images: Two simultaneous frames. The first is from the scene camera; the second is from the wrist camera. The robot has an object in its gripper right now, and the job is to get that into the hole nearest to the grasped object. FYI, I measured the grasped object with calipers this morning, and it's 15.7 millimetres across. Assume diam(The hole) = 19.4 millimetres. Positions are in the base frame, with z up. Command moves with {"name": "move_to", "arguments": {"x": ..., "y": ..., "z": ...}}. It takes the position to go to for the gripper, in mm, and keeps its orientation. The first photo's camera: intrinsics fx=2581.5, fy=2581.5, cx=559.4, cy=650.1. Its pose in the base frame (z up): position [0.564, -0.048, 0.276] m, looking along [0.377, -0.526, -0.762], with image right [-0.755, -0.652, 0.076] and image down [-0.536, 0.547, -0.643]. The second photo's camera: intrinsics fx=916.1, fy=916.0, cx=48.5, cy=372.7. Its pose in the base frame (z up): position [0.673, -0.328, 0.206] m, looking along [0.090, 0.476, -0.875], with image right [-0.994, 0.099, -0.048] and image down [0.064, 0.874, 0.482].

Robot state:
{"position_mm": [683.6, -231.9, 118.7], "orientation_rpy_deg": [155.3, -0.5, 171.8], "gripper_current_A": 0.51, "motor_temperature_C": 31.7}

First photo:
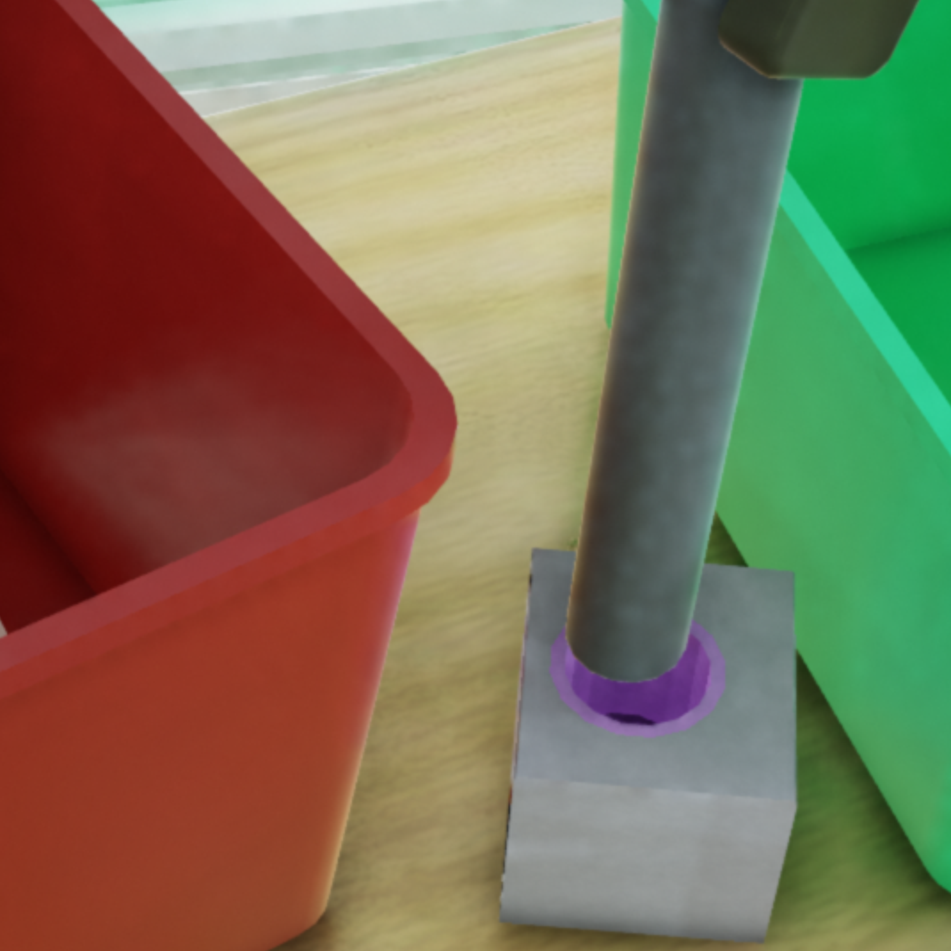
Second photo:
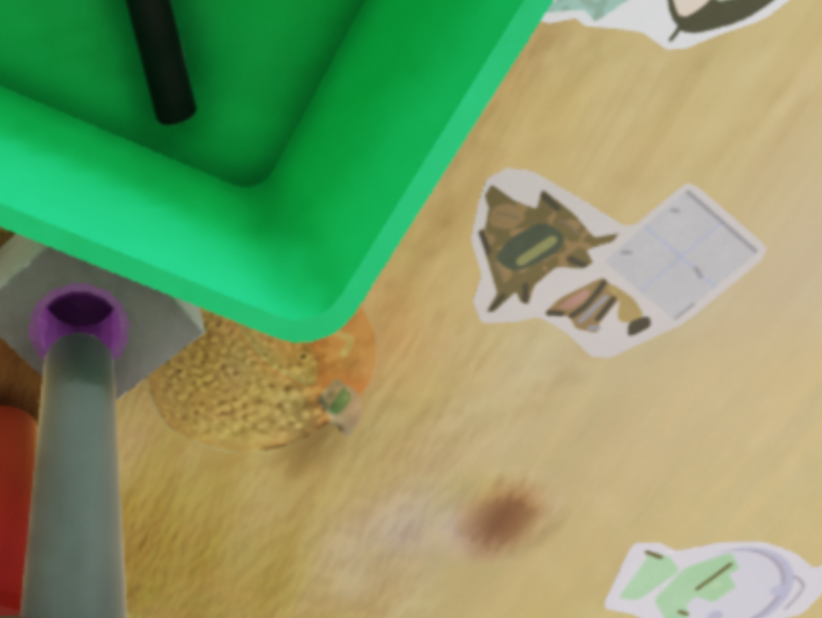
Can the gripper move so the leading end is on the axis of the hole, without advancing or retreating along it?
{"name": "move_to", "arguments": {"x": 683.4, "y": -235.7, "z": 118.7}}
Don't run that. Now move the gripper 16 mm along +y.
{"name": "move_to", "arguments": {"x": 683.6, "y": -215.9, "z": 118.7}}
